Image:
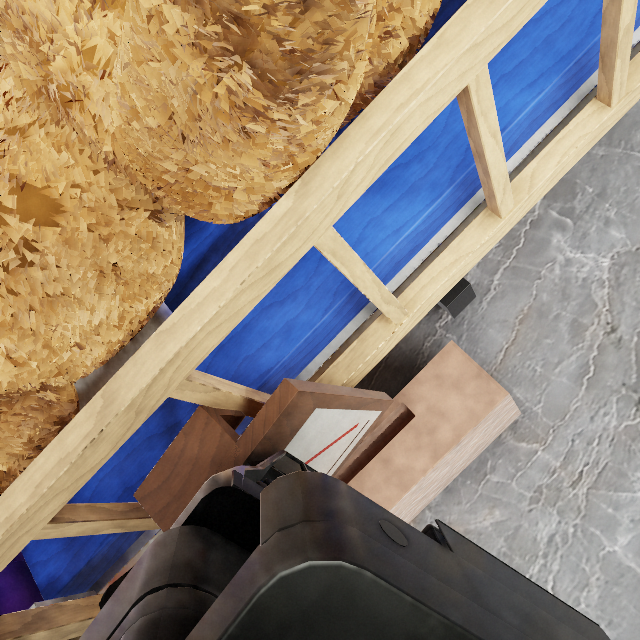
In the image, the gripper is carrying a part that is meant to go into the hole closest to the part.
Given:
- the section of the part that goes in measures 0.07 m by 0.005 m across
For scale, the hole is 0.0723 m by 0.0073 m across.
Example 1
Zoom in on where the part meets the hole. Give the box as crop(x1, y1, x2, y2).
crop(240, 320, 520, 600)
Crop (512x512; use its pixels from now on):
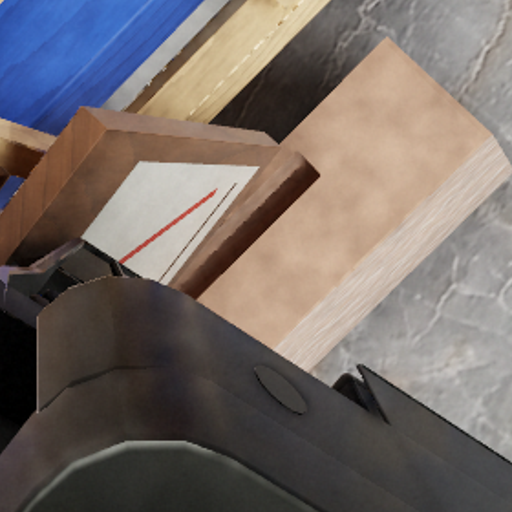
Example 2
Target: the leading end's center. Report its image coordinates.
[167, 273]
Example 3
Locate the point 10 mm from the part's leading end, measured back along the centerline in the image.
[148, 277]
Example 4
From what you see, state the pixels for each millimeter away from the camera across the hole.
4.6
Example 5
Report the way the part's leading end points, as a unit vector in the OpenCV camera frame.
[0.38, 0.15, 0.91]
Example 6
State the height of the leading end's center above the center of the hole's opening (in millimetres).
5.7 mm
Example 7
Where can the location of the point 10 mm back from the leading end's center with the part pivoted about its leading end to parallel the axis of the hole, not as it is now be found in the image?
[148, 272]
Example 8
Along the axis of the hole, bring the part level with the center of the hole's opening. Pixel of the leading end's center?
[177, 274]
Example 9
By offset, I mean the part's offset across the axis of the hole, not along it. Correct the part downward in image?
Yes
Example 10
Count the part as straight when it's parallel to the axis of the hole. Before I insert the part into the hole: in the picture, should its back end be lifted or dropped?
Lifted
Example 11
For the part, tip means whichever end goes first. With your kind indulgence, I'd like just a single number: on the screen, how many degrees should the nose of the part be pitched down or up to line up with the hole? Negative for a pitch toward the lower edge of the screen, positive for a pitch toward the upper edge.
-6.4°
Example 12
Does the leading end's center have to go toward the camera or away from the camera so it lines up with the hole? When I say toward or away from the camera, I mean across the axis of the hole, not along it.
toward
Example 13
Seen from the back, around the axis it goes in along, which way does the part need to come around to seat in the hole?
Clockwise
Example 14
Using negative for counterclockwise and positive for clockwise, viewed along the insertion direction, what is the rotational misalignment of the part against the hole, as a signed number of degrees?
-5.5°
